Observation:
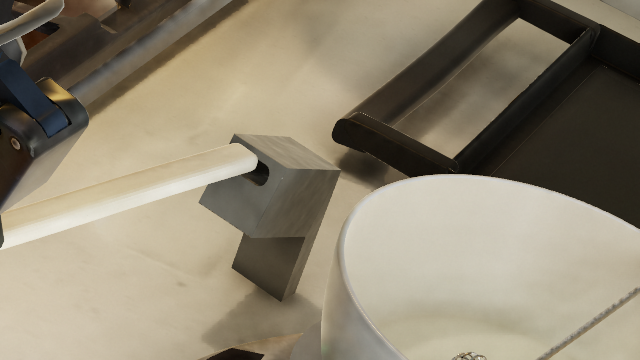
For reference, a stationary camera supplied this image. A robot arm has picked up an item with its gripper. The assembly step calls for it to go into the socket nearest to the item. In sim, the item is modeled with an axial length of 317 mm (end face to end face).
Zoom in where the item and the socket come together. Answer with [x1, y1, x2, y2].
[140, 80, 290, 230]
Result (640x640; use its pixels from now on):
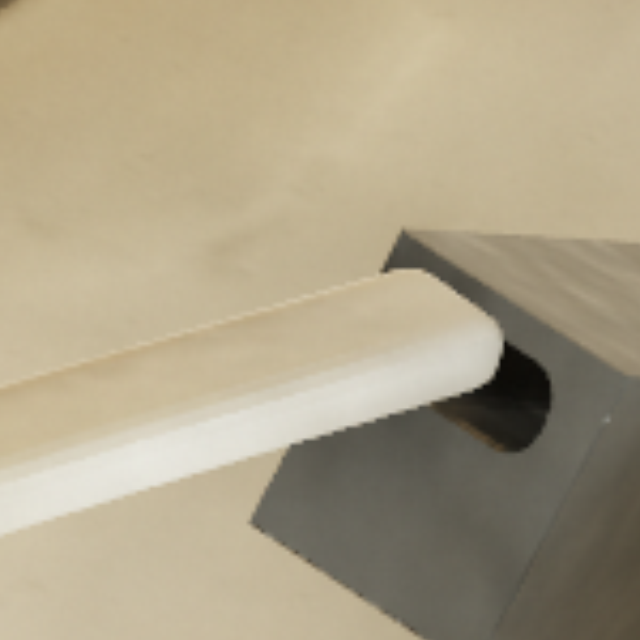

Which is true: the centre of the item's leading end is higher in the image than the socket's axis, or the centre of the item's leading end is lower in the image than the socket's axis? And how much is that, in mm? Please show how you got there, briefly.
Leading end at (460, 321), socket at (481, 383)
Gap along the axis ≈ 4.8 mm
Pushed straight in, it lands at (481, 322)
Its miss has a component of 61.1 px up in the image
Scale that way ≈ 9.96 px/mm
Offset = 61.1 / 9.96 = 6.1 mm
So: Higher, 6.1 mm

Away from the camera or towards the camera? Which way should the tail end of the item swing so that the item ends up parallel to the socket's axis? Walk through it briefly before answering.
Leading end at (460, 321)
50 mm back along its center line: (126, 429)
If it were straight, that would be at (228, 311)
The difference has a component of 111.5 px away from the camera
At about 9.22 px/mm, that's 111.5 / 9.22 = 12.1 mm
Its tail end leans asin(12.1 / 50) = 14° that way, so its leading end points towards the camera
So: Towards

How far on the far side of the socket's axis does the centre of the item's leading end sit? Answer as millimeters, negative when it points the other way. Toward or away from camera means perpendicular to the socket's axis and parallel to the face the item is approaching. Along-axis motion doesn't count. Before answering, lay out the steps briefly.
Leading end at (460, 321), socket at (481, 383)
Gap along the axis ≈ 4.8 mm
Pushed straight in, it lands at (481, 322)
Its miss has a component of 2.4 px away from the camera
Scale that way ≈ 8.94 px/mm
Offset = 2.4 / 8.94 = 0.3 mm
So: 0.3

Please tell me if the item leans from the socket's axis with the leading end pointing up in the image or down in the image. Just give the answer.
Up

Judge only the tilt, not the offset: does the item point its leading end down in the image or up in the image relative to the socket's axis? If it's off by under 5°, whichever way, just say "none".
Up

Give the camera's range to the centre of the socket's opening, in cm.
107.8 cm

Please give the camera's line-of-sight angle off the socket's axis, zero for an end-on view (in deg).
26°
